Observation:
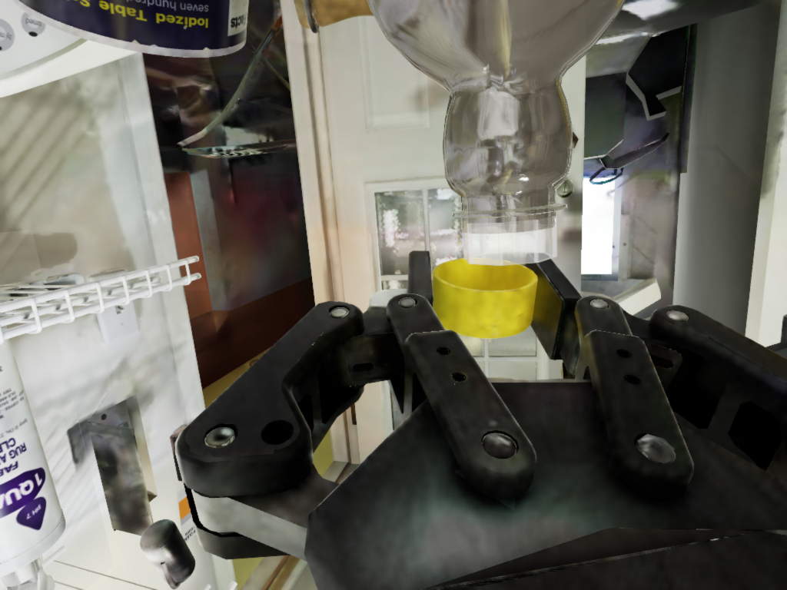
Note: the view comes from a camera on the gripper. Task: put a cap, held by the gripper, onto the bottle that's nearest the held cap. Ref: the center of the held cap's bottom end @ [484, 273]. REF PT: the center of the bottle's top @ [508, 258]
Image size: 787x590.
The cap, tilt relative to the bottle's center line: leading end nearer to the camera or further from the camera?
Nearer
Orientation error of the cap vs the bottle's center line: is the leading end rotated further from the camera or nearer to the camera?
Nearer
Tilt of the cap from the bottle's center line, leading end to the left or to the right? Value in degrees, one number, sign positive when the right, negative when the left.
6
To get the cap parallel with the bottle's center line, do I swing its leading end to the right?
No
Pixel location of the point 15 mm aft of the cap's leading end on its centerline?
[481, 314]
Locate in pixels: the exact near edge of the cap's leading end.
[482, 292]
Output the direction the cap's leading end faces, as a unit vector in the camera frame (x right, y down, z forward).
[0.00, -0.93, -0.38]
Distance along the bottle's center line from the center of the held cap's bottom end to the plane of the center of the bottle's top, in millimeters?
4.9 mm
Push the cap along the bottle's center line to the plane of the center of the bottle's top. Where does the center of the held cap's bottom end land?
[483, 258]
